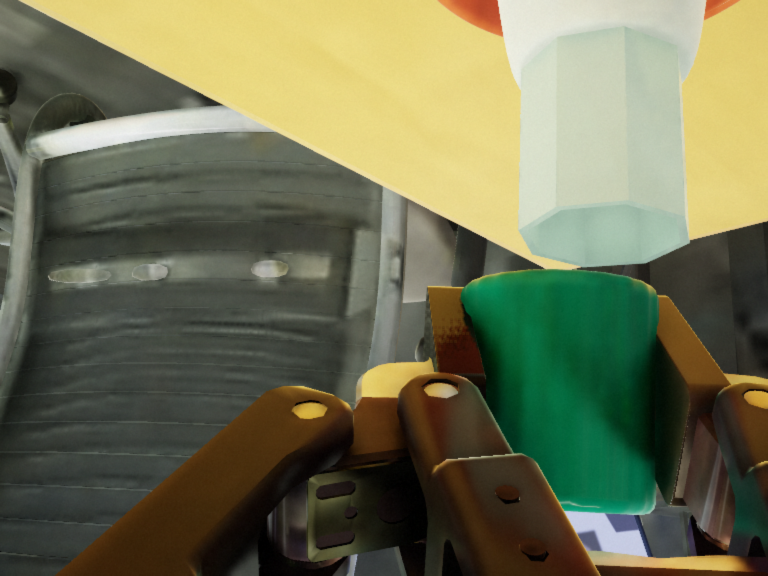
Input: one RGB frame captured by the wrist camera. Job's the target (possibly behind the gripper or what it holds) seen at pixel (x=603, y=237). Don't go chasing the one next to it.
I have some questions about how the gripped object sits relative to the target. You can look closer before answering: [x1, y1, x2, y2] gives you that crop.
[338, 130, 768, 560]
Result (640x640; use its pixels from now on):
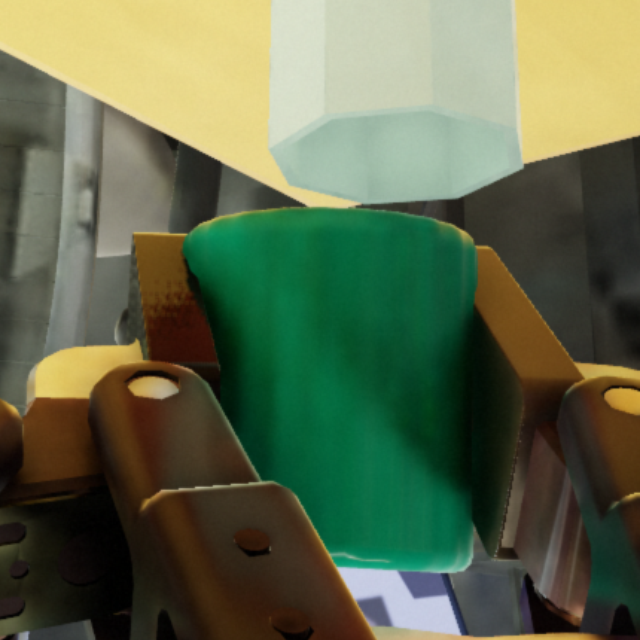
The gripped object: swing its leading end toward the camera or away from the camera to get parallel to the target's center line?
Away
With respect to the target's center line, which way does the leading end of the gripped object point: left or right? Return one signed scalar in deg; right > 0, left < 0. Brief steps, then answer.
Leading end at [327, 237]
30 mm back along its center line: [322, 490]
If it were straight, that would be at [327, 487]
The difference has a component of 6.1 px left
At about 8.91 px/mm, that's 6.1 / 8.91 = 0.7 mm
Its back end leans asin(0.7 / 30) = 1° that way, so its leading end points right
So: 1
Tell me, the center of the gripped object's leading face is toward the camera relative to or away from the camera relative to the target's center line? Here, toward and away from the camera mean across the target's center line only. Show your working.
Leading end at [327, 237], target at [395, 159]
Gap along the axis ≈ 6.1 mm
Pushed straight on, it lands at [327, 189]
Its miss has a component of 28.8 px away from the camera
Scale that way ≈ 3.25 px/mm
Offset = 28.8 / 3.25 = 8.9 mm
So: Away
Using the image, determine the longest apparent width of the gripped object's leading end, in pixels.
293 px
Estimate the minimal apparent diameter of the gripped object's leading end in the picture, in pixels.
63 px
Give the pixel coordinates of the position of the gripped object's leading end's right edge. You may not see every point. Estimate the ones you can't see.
[476, 238]
